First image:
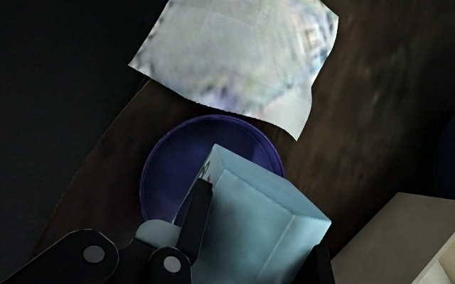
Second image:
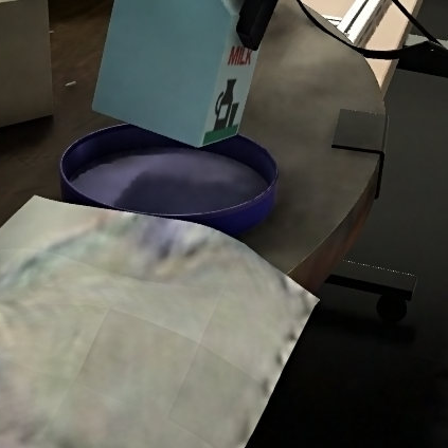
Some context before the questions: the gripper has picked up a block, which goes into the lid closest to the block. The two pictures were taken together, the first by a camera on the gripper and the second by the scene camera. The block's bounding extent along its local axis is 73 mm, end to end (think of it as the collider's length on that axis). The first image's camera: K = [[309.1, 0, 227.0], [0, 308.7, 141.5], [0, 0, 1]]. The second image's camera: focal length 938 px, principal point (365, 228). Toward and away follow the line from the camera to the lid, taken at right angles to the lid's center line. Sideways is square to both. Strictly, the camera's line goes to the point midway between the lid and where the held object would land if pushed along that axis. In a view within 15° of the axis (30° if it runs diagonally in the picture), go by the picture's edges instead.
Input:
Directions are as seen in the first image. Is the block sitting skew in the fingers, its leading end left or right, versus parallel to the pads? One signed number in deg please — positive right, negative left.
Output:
0
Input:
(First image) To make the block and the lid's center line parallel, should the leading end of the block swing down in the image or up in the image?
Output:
Down
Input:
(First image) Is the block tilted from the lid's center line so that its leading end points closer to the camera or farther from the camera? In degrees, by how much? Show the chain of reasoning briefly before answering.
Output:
Leading end at (231, 201)
50 mm back along its center line: (242, 243)
If it were straight, that would be at (272, 219)
The difference has a component of 16.9 px closer to the camera
At about 2.2 px/mm, that's 16.9 / 2.2 = 7.7 mm
Its rear end leans asin(7.7 / 50) = 9° that way, so its leading end points farther from the camera
Answer: Farther, 9°
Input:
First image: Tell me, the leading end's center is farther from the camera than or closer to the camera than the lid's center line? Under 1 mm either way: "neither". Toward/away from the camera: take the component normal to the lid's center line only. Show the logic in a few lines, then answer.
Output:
The first image: leading end at (231, 201), lid at (219, 190)
The second image: leading end at (167, 123), lid at (171, 163)
Let g be the gap along the axis, d the offset away from the first image's camera, and s the offset downward in the first image
s ≈ 3.2 mm
In the first image it looks 8.5 mm out along the axis: 0.33 g + 0.95 d - 0.02 s = 8.5
In the second image it looks 17.3 mm out along the axis: 0.9 g + 0.15 d + 0.41 s = 17.3
Solving: g = 17.3 mm, d = 3.0 mm
Answer: Farther
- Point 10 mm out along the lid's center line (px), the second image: (171, 143)
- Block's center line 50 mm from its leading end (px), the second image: (198, 11)
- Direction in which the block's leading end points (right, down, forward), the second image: [-0.31, 0.92, 0.25]
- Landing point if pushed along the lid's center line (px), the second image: (167, 159)
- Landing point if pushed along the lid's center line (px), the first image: (221, 196)
